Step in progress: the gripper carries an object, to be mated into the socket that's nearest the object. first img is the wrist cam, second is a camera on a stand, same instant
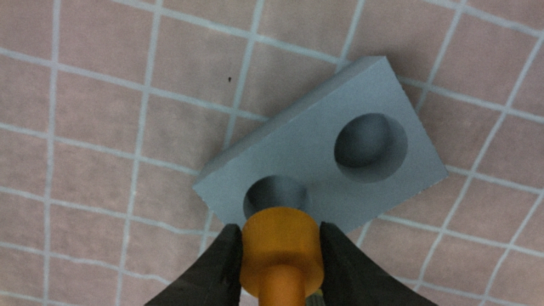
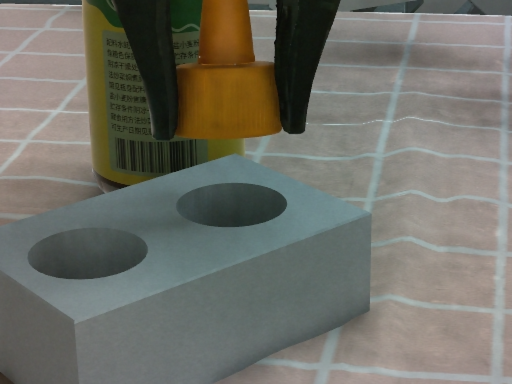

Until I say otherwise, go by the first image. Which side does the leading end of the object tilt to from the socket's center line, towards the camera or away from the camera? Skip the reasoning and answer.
towards
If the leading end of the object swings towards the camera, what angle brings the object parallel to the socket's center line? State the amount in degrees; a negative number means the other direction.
-13
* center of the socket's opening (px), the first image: (277, 207)
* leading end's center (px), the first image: (280, 235)
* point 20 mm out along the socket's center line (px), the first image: (278, 230)
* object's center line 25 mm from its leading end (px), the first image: (282, 294)
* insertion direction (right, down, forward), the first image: [-0.01, -0.31, 0.95]
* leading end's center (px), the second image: (227, 132)
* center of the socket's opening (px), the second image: (231, 204)
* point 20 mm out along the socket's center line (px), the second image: (230, 140)
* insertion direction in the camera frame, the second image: [0.02, 0.92, 0.39]
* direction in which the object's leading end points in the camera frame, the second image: [0.03, 0.99, 0.16]
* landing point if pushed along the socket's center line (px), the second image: (229, 203)
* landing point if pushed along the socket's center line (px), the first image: (278, 208)
